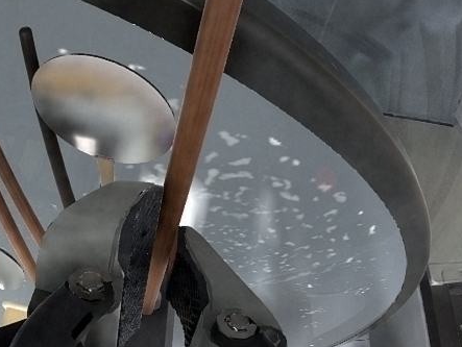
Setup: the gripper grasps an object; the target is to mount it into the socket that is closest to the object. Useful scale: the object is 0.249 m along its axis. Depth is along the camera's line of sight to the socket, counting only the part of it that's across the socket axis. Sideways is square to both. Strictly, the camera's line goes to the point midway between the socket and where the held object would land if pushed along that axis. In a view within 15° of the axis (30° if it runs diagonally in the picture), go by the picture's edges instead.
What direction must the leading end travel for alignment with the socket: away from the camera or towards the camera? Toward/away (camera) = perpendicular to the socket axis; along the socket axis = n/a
away
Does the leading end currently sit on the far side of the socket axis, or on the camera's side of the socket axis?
camera's side
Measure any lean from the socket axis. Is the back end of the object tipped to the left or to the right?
right
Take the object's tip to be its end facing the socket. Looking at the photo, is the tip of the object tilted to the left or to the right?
To the left.
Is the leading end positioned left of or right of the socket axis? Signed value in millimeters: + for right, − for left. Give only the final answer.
-4
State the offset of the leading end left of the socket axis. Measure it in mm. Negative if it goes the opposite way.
4
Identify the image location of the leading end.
(145, 307)
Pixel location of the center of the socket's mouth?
(150, 299)
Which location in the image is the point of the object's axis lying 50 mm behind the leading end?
(157, 259)
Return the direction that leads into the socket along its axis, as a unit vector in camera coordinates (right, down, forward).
[0.09, 0.73, 0.67]
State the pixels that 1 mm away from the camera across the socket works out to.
1.9
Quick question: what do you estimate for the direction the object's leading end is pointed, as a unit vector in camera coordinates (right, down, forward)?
[-0.18, 0.77, 0.61]
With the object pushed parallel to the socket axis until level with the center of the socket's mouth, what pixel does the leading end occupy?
(146, 310)
